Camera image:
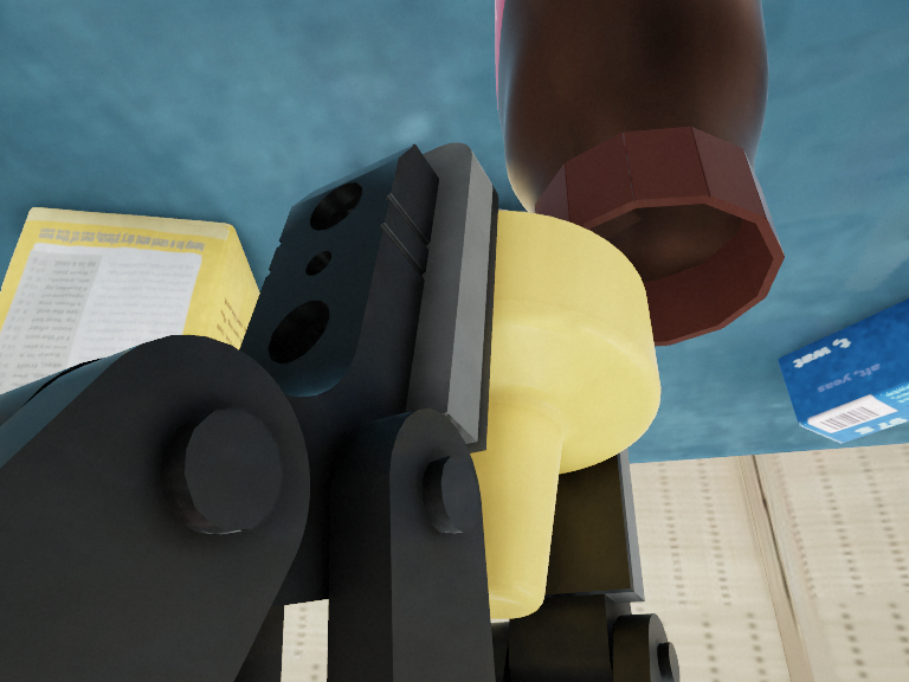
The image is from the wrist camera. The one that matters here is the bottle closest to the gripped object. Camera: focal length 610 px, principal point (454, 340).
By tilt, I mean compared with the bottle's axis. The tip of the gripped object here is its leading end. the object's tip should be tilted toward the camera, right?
yes
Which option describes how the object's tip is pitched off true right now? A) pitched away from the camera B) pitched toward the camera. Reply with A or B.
A
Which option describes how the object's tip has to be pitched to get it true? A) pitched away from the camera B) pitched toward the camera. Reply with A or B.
B
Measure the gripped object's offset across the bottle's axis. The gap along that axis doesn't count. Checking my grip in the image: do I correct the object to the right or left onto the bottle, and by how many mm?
Right, 22.6 mm
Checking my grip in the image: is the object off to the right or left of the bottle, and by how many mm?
Left, 22.6 mm
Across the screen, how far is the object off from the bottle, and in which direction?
22.6 mm to the left
